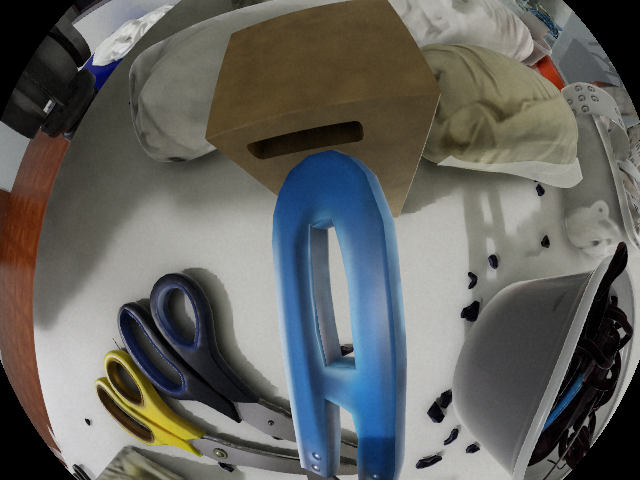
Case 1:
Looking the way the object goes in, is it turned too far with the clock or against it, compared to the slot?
Against it
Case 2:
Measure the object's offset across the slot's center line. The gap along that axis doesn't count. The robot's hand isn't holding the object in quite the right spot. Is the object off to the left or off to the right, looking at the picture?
It's off to the right.
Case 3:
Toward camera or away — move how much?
6 mm away from the camera.
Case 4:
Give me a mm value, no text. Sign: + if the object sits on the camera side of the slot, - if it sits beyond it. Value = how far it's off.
6
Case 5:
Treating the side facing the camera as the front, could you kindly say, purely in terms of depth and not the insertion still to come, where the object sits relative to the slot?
In front of it
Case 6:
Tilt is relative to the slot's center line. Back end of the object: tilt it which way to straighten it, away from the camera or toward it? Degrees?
Toward the camera, 3°
